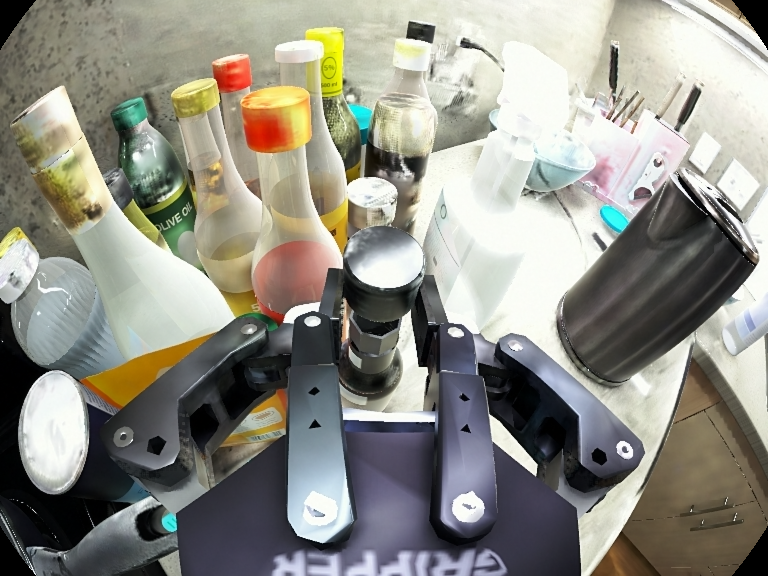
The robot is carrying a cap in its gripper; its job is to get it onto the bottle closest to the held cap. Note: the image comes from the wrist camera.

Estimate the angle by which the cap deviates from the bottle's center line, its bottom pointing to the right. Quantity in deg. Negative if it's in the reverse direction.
0
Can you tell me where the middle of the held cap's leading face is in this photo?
[380, 288]
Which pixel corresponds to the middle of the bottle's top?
[377, 314]
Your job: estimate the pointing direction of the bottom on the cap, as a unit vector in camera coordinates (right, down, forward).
[-0.08, 0.53, 0.84]
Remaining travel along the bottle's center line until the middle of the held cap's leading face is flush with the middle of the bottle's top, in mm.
24.4 mm
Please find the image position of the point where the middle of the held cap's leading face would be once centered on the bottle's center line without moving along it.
[380, 287]
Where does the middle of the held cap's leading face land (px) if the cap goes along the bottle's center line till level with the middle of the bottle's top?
[376, 316]
